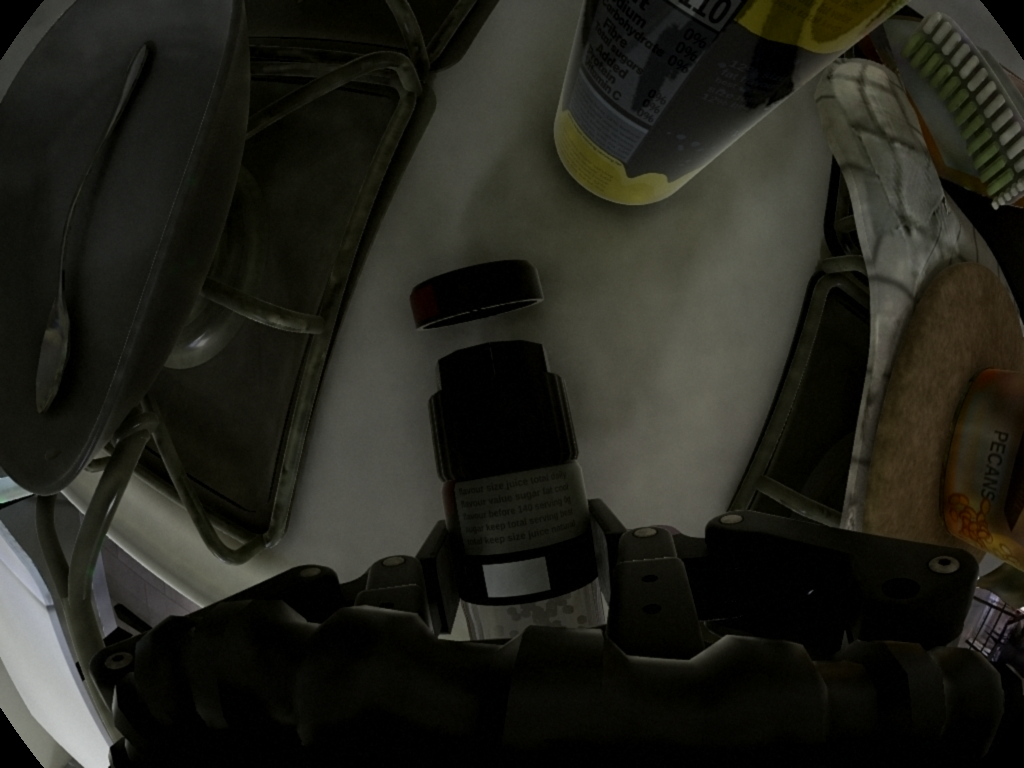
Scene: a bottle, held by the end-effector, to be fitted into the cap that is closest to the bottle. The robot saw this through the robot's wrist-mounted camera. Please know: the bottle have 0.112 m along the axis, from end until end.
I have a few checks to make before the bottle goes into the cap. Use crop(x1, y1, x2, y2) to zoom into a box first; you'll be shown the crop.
crop(270, 270, 720, 720)
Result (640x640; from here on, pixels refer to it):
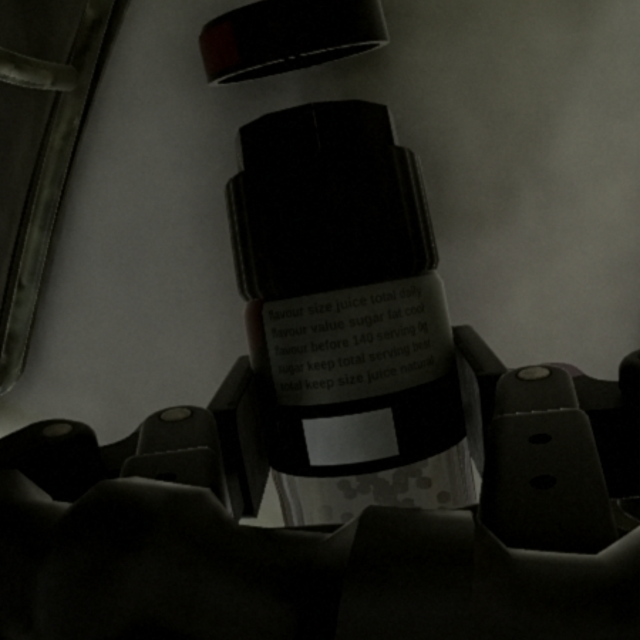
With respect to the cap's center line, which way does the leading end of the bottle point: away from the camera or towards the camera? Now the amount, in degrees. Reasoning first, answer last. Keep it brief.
If it were straight, the bottle would be seen about 92° from end-on
It's seen about 73° from end-on
Its rear end leans 92 - 73 = 19° towards the camera, so its leading end points away from the camera
=> 19° away
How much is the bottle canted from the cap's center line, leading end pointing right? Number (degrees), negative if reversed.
4
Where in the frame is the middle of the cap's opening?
(298, 63)
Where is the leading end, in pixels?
(313, 128)
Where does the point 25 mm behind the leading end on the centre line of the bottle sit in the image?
(332, 240)
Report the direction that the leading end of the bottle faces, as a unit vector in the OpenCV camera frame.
[-0.17, -0.96, 0.22]
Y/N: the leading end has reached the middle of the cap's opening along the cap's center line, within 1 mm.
No
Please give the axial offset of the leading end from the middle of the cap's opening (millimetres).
14.8
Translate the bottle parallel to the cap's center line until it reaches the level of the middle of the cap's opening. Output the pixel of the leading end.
(298, 63)
